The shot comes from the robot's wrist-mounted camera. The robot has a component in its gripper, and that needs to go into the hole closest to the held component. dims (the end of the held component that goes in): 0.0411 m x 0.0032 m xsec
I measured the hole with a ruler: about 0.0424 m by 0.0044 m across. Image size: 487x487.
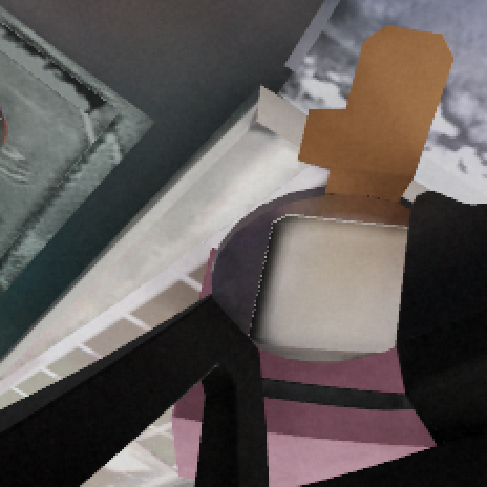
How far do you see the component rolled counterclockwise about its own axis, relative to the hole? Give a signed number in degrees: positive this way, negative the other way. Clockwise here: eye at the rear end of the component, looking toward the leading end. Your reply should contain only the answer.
7
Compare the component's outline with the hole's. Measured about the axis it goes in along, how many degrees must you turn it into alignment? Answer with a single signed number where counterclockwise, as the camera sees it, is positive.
-7 degrees
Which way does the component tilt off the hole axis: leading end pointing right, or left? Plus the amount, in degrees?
1° left
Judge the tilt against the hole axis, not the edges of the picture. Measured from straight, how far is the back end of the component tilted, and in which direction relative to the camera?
5°, away from the camera
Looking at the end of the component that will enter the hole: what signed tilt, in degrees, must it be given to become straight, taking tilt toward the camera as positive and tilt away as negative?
-5°
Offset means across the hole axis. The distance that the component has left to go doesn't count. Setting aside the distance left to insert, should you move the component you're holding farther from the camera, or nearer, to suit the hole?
Farther
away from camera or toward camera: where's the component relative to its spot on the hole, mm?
toward camera, 6.8 mm
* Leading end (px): (314, 357)
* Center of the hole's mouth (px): (312, 393)
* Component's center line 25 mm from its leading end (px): (338, 270)
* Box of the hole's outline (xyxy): [221, 372, 403, 408]
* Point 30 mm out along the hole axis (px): (331, 322)
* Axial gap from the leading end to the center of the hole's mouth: 26.8 mm
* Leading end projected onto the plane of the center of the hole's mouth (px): (299, 417)
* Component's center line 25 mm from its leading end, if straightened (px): (333, 278)
